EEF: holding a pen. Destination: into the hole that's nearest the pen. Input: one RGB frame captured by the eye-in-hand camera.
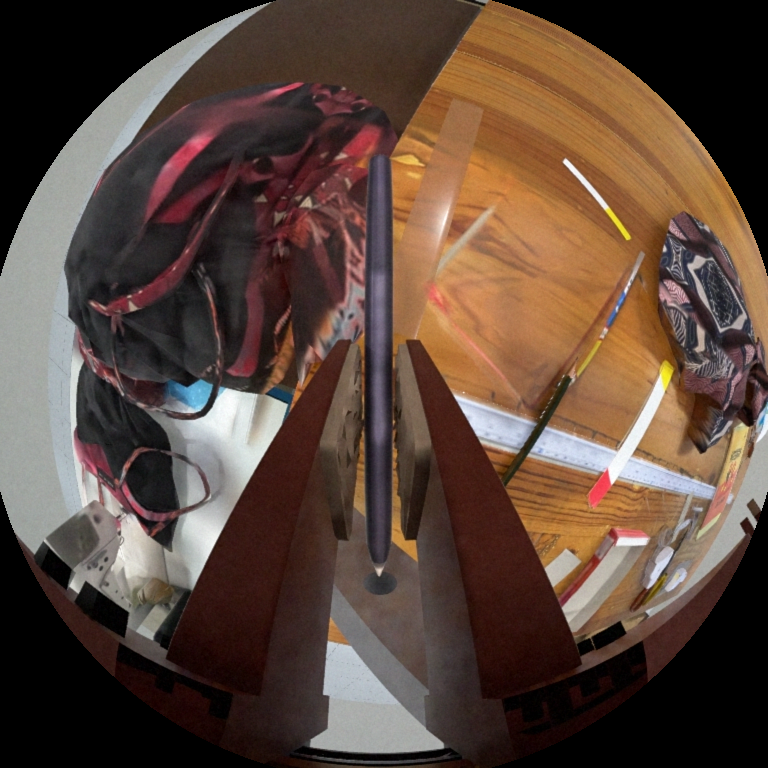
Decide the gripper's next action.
Move the pen 2.8 mm farther from the camera. Then push it straight in.
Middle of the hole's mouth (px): (380, 582)
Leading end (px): (379, 575)
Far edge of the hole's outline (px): (379, 571)
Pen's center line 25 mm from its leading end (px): (378, 520)
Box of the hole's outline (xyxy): [363, 571, 397, 595]
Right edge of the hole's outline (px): (397, 582)
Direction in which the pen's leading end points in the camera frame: [0.00, 0.99, 0.13]
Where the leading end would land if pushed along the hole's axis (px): (379, 588)
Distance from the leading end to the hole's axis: 2.8 mm
